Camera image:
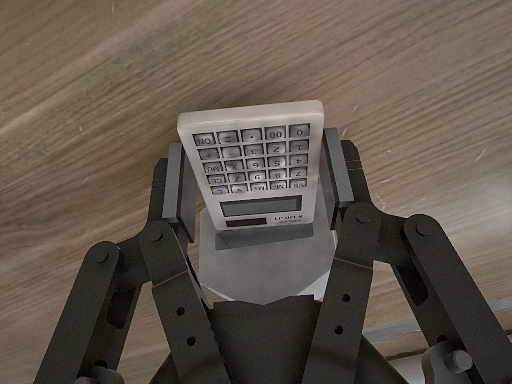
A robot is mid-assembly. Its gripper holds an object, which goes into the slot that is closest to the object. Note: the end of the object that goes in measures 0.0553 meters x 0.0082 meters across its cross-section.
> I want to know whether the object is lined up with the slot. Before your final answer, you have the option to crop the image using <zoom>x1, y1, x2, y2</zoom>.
<zoom>80, 30, 360, 310</zoom>
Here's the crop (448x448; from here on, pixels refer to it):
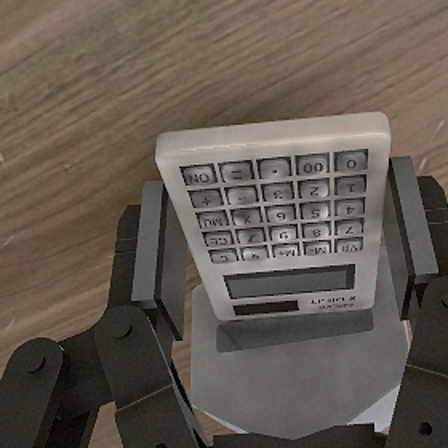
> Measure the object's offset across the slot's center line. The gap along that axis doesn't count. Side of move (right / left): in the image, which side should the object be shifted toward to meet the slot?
Left
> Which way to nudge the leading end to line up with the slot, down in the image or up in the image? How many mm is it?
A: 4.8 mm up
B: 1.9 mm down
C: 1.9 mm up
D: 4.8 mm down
D
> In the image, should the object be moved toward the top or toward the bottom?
Bottom
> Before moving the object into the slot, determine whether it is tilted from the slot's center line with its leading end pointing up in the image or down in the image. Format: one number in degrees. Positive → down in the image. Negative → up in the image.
4
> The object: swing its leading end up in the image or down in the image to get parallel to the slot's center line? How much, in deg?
Up, 4°
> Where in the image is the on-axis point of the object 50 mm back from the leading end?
[282, 224]
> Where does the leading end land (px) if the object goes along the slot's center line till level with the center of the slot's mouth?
[299, 314]
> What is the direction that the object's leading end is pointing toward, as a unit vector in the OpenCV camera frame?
[0.08, 0.53, 0.84]
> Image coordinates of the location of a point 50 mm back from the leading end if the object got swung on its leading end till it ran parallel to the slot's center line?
[251, 236]
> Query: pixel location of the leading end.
[294, 306]
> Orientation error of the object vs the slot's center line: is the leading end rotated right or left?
Left
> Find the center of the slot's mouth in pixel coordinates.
[292, 327]
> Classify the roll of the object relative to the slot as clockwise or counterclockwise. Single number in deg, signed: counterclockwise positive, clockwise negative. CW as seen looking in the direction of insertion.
0
